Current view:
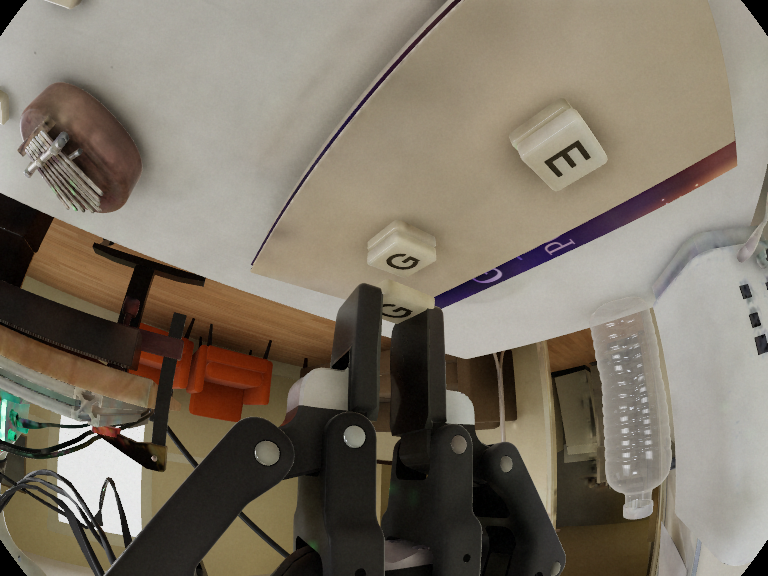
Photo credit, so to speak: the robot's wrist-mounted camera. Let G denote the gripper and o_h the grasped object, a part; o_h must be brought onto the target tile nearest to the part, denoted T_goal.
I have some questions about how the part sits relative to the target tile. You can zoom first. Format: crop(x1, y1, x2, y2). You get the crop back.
crop(310, 190, 470, 350)
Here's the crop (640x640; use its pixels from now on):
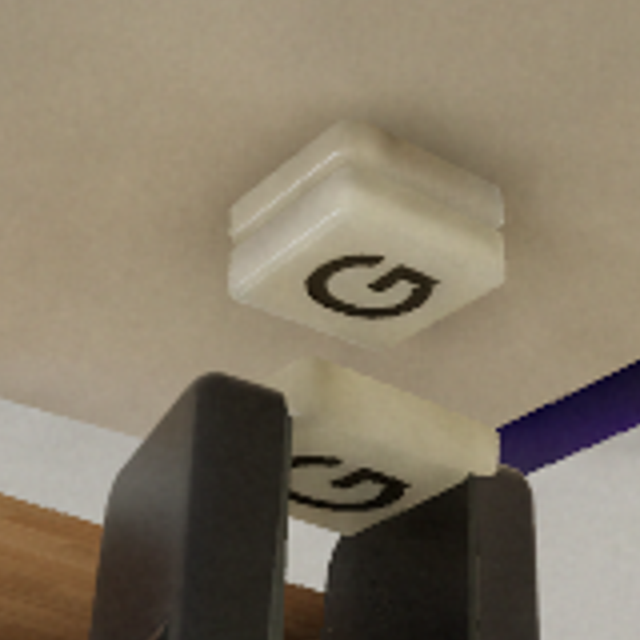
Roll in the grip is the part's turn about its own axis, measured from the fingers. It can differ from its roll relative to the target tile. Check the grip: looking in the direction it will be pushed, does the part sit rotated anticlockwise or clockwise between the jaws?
It sits rotated clockwise between the jaws.
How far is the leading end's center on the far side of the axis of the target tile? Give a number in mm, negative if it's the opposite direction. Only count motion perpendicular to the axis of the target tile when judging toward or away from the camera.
-6.6
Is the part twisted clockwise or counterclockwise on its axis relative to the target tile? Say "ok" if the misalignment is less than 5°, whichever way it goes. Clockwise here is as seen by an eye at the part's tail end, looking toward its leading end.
ok
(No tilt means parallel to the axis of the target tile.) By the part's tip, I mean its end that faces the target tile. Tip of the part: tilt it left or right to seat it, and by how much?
Left by 5°
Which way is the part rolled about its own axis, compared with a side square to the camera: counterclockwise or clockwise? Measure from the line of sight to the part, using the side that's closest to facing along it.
clockwise
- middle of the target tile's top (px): (366, 290)
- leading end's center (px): (340, 429)
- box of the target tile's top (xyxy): [220, 207, 515, 359]
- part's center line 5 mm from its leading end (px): (334, 486)
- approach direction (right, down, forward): [0.02, -0.90, 0.44]
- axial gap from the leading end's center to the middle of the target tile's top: 17.0 mm
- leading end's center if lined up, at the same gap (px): (367, 461)
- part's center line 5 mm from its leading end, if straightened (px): (340, 486)
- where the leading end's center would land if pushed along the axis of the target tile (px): (341, 252)
